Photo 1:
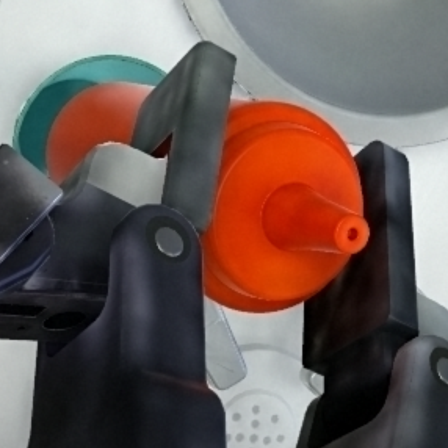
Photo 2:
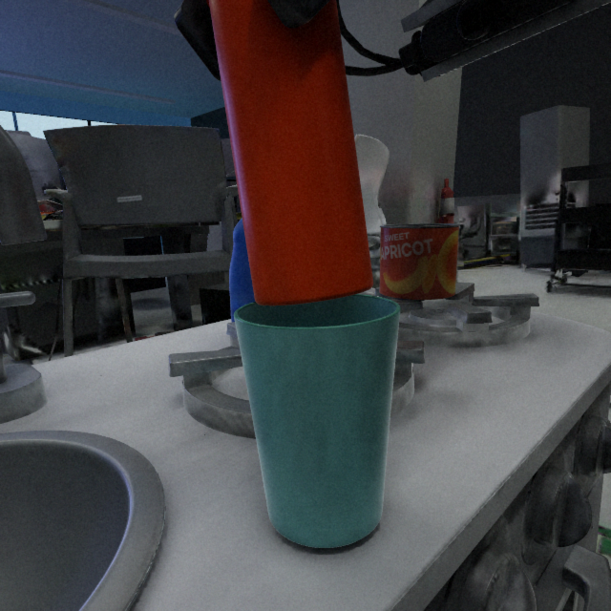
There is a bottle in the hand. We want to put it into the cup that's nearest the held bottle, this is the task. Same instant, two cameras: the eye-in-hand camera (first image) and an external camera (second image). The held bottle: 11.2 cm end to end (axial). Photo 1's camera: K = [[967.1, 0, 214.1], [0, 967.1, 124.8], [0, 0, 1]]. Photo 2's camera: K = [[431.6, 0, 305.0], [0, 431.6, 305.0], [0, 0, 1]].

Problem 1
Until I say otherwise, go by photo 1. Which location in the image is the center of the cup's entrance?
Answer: [111, 152]
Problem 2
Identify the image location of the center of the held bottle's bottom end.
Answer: [115, 152]
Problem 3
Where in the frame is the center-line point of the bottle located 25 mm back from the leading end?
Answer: [148, 164]
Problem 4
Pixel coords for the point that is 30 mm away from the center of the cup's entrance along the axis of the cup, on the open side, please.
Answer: [135, 164]
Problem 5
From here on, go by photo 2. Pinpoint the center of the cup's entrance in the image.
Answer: [316, 307]
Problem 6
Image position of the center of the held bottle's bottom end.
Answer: [314, 295]
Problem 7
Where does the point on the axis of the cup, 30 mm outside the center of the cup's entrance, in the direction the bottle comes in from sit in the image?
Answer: [312, 203]
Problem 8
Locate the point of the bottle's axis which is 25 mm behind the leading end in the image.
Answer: [302, 209]
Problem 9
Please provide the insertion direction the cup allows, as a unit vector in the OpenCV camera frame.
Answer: [0.05, 0.98, 0.20]
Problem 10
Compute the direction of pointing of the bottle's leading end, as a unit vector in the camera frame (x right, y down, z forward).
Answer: [0.14, 0.98, 0.13]
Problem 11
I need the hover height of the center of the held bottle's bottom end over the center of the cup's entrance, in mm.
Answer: 4
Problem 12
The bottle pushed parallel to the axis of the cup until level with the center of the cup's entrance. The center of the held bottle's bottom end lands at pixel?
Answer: [315, 307]
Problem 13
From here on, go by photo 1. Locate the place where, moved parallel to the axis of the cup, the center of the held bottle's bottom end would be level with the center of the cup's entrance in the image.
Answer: [112, 151]
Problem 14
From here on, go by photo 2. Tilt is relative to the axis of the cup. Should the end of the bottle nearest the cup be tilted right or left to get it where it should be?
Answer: left
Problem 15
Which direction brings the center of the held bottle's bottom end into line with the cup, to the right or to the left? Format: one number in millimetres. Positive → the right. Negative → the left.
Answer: 0
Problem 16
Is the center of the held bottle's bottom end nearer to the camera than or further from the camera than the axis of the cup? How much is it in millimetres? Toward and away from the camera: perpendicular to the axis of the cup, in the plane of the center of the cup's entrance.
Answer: 0 mm
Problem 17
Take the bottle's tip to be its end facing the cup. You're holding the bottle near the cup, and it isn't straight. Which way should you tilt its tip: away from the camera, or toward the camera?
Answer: away
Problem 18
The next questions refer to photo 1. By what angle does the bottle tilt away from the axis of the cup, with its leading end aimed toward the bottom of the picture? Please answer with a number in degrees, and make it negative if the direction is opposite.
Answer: -1.3
